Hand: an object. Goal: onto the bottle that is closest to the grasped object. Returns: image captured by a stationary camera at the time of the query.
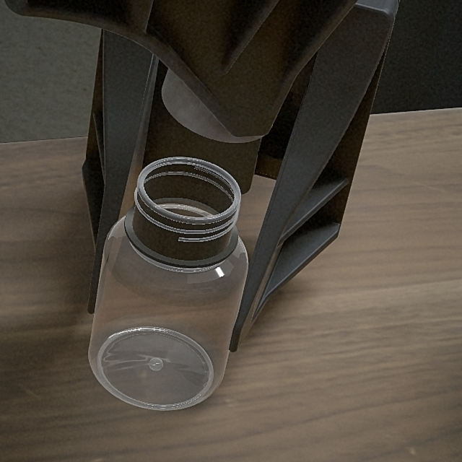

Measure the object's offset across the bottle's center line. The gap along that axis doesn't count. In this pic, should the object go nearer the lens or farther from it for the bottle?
Nearer
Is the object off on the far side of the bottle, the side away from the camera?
Yes
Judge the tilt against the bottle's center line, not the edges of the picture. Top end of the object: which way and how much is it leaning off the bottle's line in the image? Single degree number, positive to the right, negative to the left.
6.5°
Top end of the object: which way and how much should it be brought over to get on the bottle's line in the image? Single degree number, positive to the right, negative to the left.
-6.5°
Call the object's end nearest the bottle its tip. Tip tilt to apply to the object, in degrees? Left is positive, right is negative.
-6.5°
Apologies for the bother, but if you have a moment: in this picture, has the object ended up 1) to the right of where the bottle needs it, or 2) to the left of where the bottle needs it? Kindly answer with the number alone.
1
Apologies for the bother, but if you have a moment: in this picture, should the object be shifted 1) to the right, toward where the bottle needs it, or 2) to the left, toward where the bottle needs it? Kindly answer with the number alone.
2
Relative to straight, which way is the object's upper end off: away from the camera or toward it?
Its upper end is off toward the camera.
